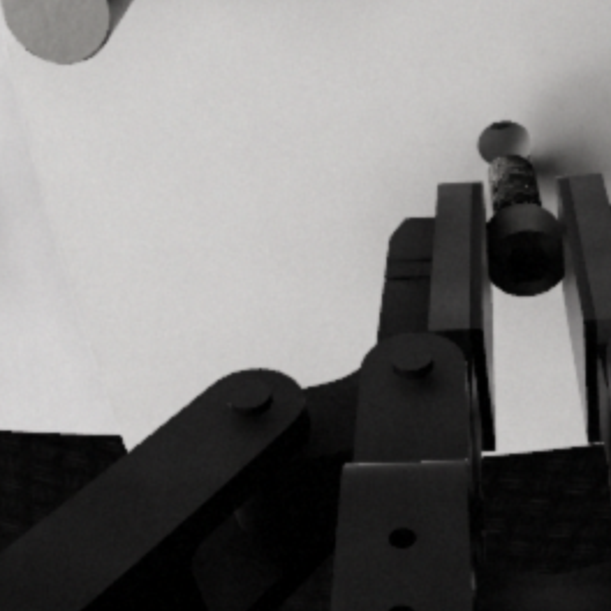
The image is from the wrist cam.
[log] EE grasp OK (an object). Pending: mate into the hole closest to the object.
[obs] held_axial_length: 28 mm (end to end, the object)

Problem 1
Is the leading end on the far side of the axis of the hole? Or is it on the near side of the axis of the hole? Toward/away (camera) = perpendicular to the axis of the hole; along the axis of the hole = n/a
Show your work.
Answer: Leading end at (511, 173), hole at (505, 144)
Gap along the axis ≈ 0.4 mm
Pushed straight in, it lands at (510, 171)
Its miss has a component of 27.7 px to the far side
Scale that way ≈ 5.05 px/mm
Offset = 27.7 / 5.05 = 5.5 mm
Final answer: far side
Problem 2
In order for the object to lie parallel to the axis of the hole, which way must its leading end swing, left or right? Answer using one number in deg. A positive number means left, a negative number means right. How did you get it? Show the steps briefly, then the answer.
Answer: Leading end at (511, 173)
20 mm back along its center line: (522, 236)
If it were straight, that would be at (522, 238)
The difference has a component of 0.1 px right
At about 6.53 px/mm, that's 0.1 / 6.53 = 0.0 mm
Its rear end leans asin(0.0 / 20) = 0° that way
Final answer: 0
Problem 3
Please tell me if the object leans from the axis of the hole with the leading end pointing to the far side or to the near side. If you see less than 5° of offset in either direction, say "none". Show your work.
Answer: Leading end at (511, 173)
20 mm back along its center line: (522, 236)
If it were straight, that would be at (522, 238)
The difference has a component of 2.4 px to the near side
At about 5.27 px/mm, that's 2.4 / 5.27 = 0.5 mm
Its rear end leans asin(0.5 / 20) = 1° that way, so its leading end points to the far side
Final answer: none
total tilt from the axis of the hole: 1°
